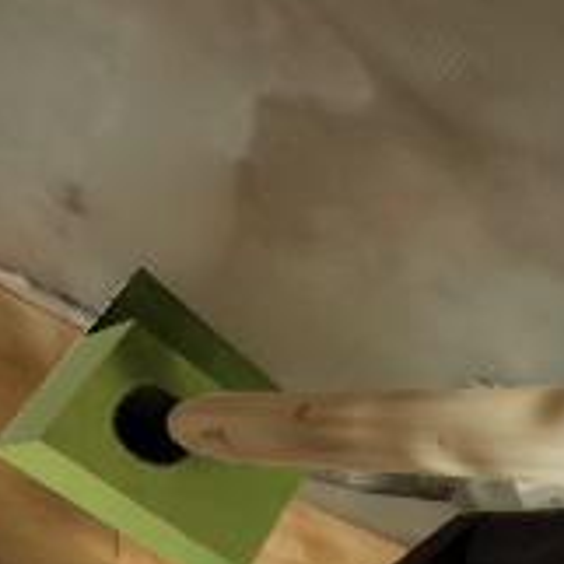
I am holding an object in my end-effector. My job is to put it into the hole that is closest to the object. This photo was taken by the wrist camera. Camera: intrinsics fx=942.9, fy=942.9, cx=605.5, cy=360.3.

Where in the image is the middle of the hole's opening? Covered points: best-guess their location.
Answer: [156, 426]
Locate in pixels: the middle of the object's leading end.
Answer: [192, 426]
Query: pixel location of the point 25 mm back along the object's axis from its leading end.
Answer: [237, 427]
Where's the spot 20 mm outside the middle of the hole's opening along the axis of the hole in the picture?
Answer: [189, 420]
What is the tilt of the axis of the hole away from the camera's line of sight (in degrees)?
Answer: 25
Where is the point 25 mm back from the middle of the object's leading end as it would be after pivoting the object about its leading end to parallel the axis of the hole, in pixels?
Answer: [236, 418]
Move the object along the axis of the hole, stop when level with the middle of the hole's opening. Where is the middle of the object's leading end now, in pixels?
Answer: [177, 428]
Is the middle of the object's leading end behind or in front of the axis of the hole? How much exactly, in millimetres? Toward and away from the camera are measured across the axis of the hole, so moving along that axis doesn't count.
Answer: 6.0 mm behind
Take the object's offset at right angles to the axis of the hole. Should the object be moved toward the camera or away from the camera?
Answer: toward the camera
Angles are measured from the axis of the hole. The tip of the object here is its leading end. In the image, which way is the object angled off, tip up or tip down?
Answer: Tip up
